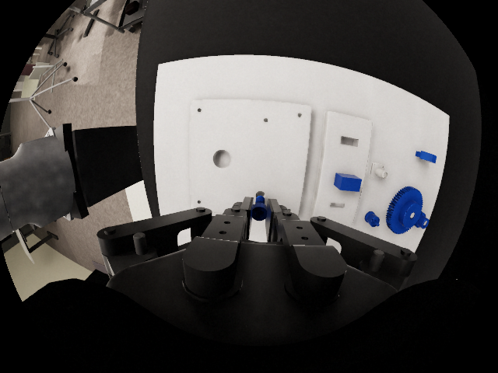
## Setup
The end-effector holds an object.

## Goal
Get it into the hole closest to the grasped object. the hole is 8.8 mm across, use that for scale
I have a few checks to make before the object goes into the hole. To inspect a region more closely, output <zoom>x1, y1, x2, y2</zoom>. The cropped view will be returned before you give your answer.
<zoom>190, 150, 290, 250</zoom>
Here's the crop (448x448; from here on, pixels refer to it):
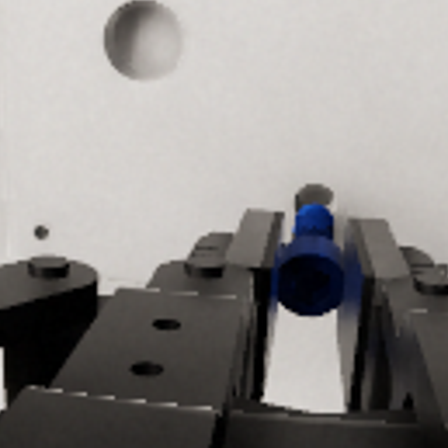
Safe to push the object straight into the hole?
Yes. It's lined up and straight, so slide it straight in.
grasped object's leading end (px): [314, 220]
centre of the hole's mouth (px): [315, 203]
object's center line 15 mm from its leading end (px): [312, 253]
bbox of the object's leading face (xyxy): [294, 202, 334, 239]
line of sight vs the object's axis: 23.4 degrees
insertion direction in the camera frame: [0.09, -0.30, 0.95]
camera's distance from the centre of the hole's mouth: 16.6 cm
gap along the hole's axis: 8.6 mm
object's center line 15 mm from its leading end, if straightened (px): [311, 250]
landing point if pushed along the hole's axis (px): [315, 205]
